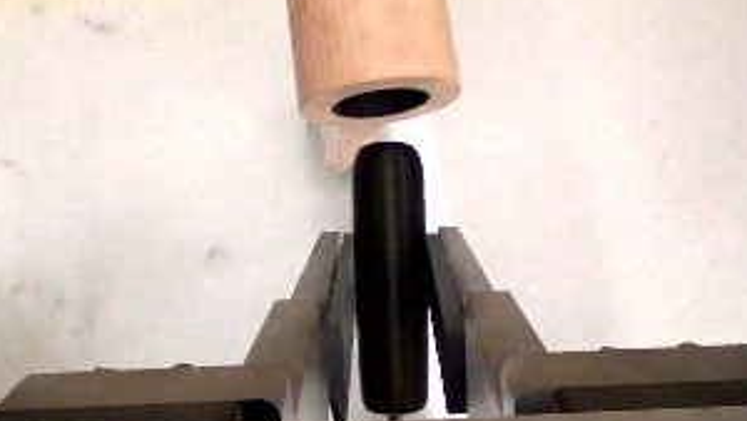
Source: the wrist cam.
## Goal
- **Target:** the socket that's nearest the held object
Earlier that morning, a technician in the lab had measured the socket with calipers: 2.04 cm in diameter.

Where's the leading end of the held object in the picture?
[386, 145]
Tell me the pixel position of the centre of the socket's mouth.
[381, 104]
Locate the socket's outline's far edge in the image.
[382, 116]
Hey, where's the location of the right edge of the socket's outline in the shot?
[427, 97]
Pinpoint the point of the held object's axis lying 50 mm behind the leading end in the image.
[394, 393]
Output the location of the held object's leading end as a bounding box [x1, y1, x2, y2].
[356, 138, 417, 151]
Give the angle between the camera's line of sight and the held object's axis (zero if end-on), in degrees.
78°
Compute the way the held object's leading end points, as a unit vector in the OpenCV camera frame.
[-0.03, -0.96, 0.27]
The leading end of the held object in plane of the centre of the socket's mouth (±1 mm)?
no
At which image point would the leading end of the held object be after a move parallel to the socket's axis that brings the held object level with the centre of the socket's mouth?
[380, 104]
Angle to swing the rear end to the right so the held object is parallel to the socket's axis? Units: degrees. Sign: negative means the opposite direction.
6
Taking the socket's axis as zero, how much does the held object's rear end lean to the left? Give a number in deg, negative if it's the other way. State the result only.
6
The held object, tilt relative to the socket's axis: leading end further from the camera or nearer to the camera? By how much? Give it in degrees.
nearer, 1°
